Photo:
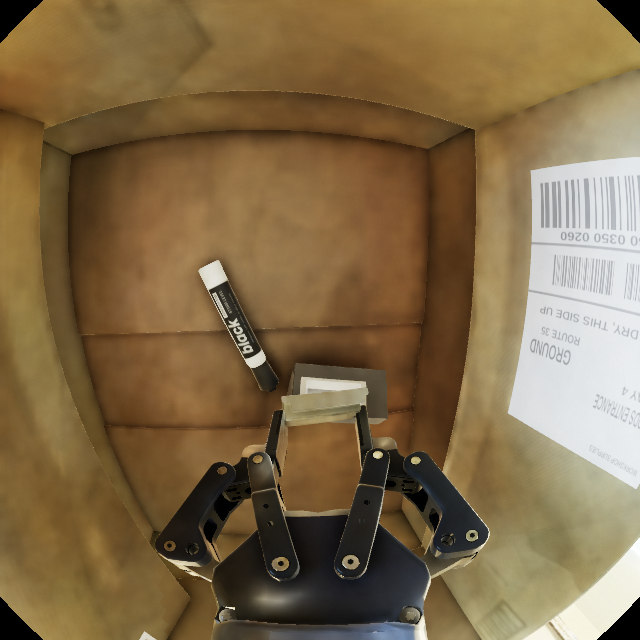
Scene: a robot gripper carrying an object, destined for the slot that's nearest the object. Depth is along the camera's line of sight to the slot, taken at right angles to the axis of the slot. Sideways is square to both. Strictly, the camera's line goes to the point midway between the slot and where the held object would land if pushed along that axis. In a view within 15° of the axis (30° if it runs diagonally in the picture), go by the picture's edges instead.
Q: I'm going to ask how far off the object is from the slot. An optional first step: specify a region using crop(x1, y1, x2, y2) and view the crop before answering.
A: crop(200, 350, 380, 530)
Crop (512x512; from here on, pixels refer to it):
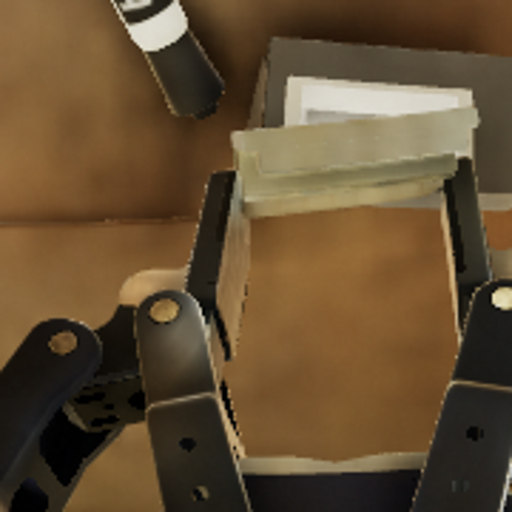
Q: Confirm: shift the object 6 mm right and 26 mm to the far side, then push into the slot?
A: Not yet. Tilt the object's tail end 10 deg left and 12 deg to the far side, pivoting on its leading end. Roll it 11 deg clockwise, as seen from its tail end. Then make that move, and slide it straight in.
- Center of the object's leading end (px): (330, 165)
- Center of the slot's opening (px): (380, 126)
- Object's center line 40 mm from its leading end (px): (366, 173)
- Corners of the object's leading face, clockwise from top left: (230, 131), (418, 112), (427, 196), (239, 218)
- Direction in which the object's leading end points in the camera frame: [-0.17, 0.26, 0.95]
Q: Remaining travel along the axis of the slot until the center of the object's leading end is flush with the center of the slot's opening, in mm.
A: Can't tell exactly at this size: probably 16 to 40 mm. A closer look would settle it.
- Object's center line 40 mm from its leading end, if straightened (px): (354, 116)
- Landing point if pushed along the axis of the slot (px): (316, 195)
